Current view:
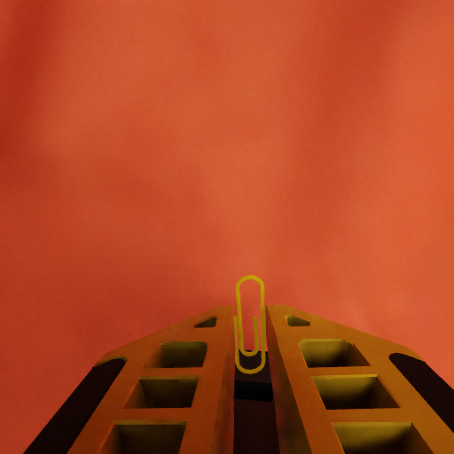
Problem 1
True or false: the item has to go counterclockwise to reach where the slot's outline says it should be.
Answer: False.

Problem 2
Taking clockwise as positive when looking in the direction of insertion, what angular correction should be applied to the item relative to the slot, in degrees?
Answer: 9°

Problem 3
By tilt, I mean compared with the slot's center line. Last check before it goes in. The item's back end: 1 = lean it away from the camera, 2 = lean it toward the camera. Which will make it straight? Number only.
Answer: 2

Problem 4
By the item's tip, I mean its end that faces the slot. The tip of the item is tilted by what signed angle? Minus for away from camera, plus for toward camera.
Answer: +8°

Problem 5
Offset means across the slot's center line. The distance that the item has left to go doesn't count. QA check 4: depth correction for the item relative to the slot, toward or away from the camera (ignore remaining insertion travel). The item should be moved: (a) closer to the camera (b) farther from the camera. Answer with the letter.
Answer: b

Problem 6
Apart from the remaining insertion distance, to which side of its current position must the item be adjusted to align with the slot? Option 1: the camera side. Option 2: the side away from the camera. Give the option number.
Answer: 2

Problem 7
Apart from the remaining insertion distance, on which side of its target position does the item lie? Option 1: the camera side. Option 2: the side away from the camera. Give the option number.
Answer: 1
